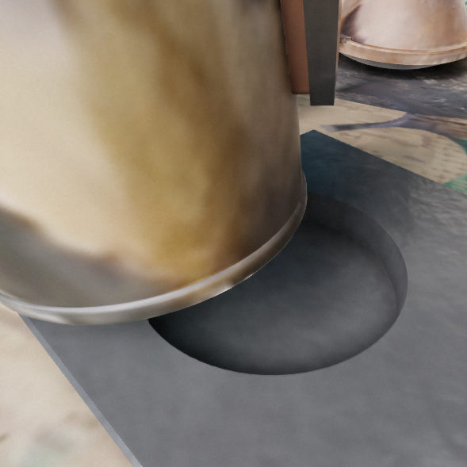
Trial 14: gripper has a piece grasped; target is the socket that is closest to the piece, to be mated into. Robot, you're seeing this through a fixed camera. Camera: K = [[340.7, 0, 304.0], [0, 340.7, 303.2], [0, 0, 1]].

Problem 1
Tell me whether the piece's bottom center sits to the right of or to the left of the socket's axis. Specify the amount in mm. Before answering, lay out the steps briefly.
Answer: Bottom at [158, 212], socket at [275, 257]
Gap along the axis ≈ 16.2 mm
Pushed straight in, it lands at [174, 265]
Its miss has a component of 101.2 px left
Scale that way ≈ 3.79 px/mm
Offset = 101.2 / 3.79 = 26.7 mm
Answer: left, 26.7 mm
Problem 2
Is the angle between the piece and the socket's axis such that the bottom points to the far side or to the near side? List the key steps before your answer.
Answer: If it were straight, the piece would be seen about 58° from end-on
It's seen about 61° from end-on
Its top leans 61 - 58 = 3° to the far side, so its bottom points to the near side
Answer: near side
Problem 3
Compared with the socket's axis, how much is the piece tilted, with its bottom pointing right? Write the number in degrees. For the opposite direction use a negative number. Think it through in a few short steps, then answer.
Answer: Bottom at [158, 212]
30 mm back along its center line: [89, 52]
If it were straight, that would be at [110, 52]
The difference has a component of 22.5 px left
At about 6.78 px/mm, that's 22.5 / 6.78 = 3.3 mm
Its top leans asin(3.3 / 30) = 6° that way, so its bottom points right
Answer: +6
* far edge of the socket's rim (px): [255, 188]
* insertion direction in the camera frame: [-0.06, 0.66, 0.75]
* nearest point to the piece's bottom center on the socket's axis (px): [275, 206]
